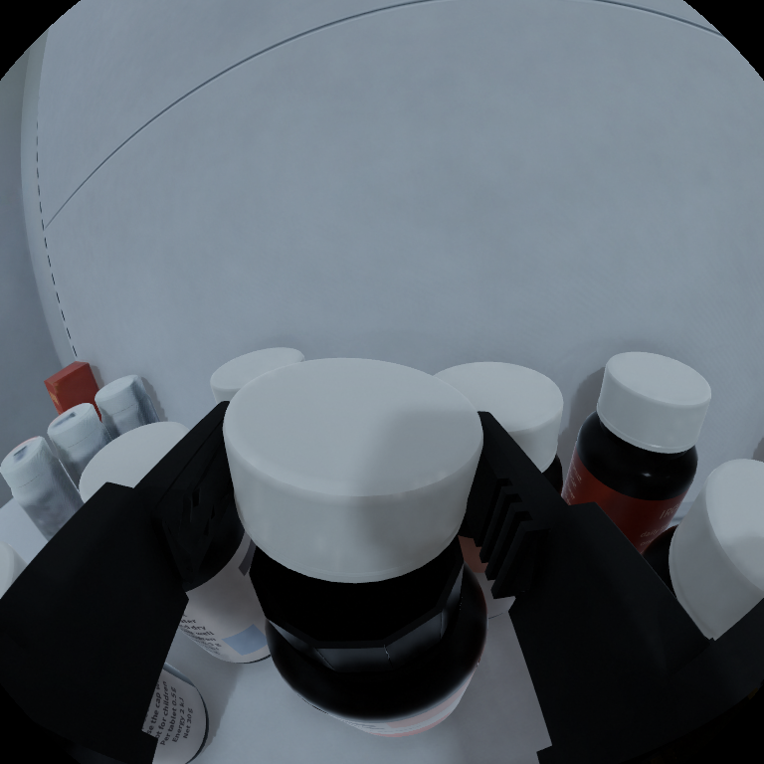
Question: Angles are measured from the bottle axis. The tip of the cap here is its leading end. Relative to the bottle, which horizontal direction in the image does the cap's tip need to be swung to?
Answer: Right
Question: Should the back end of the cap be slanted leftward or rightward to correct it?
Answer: It should be slanted leftward.
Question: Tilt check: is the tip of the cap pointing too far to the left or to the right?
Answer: left
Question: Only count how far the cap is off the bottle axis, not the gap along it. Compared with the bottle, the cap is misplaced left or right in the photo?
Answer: Right
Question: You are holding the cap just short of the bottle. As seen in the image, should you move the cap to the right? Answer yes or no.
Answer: No
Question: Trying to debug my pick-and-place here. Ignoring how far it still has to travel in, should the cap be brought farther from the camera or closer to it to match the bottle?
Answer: Closer
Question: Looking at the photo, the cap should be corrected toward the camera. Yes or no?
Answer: Yes
